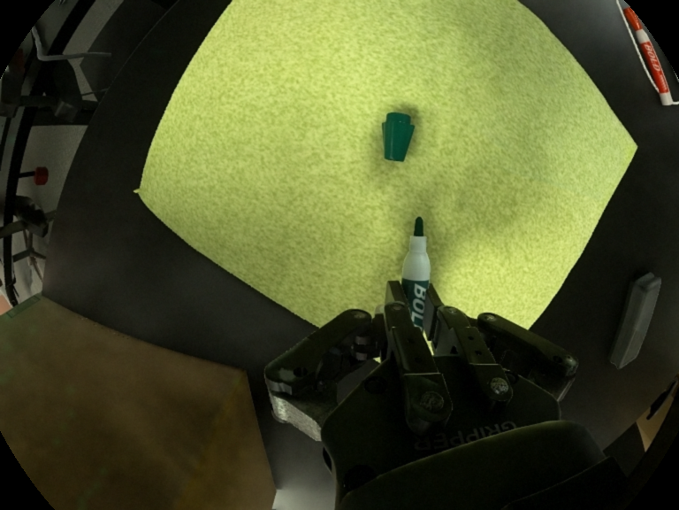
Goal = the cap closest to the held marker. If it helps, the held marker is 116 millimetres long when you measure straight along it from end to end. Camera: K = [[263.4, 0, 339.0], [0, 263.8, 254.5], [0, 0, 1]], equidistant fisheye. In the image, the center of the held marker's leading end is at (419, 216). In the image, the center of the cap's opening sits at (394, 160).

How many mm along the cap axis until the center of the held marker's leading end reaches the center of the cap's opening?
31.3 mm
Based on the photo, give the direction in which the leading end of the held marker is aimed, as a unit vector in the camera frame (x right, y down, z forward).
[0.03, -0.99, -0.11]
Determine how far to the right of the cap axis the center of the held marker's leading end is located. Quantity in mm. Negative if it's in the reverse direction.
+20.0
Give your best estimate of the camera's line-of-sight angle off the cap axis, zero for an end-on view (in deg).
87.2 degrees
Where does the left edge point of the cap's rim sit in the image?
(385, 159)
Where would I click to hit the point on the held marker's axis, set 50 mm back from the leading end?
(413, 297)
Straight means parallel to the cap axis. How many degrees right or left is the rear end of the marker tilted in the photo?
6.8° right.
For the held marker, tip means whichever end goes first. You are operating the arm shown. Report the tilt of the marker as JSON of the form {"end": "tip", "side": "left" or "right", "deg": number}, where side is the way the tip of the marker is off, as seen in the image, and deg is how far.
{"end": "tip", "side": "left", "deg": 6.8}
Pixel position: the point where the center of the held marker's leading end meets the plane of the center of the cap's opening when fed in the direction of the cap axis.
(427, 165)
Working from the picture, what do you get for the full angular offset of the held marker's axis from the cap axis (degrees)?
13.2 degrees
